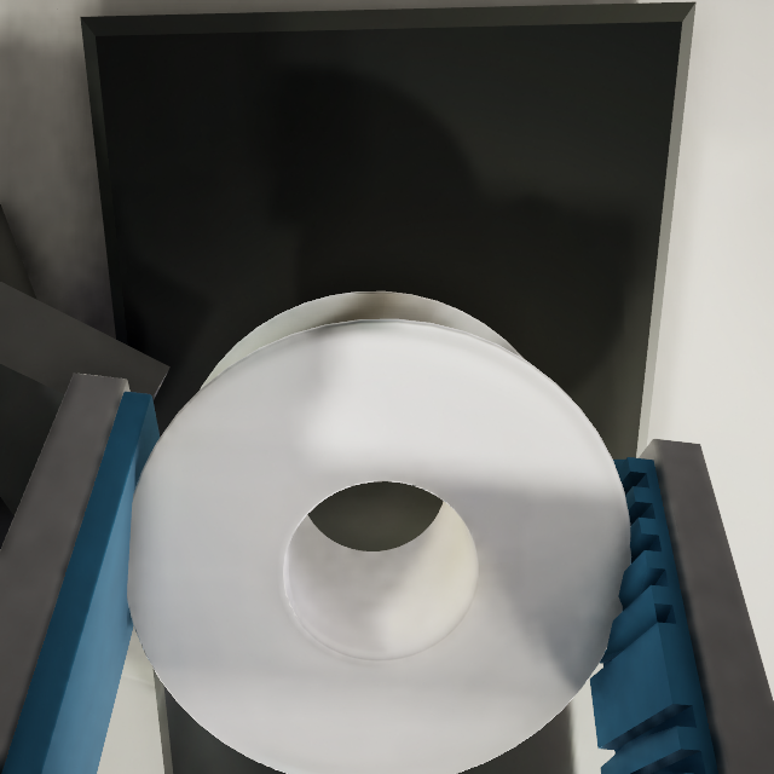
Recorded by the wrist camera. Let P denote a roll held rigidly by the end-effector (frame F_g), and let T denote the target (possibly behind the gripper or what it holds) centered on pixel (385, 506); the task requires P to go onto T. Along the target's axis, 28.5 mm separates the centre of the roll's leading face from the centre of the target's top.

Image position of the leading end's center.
(373, 484)
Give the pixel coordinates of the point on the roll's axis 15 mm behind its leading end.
(377, 525)
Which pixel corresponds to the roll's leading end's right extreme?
(564, 477)
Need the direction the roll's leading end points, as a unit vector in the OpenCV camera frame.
[-0.05, -0.24, 0.97]
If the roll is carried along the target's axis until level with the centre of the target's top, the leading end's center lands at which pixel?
(373, 409)
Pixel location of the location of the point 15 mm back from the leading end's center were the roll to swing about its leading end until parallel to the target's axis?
(373, 539)
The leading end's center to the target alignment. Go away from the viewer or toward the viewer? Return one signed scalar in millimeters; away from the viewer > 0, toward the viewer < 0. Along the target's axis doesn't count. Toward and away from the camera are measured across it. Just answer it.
+20.5
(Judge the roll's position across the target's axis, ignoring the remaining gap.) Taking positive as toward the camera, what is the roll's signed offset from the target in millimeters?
+20.5 mm
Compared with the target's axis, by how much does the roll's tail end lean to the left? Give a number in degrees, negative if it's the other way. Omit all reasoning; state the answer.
-2
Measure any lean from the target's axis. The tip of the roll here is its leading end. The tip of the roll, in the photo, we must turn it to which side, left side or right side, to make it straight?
right
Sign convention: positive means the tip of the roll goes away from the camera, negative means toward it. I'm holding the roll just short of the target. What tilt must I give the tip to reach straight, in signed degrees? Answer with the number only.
-8
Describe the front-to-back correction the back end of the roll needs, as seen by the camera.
Leaning away from the camera
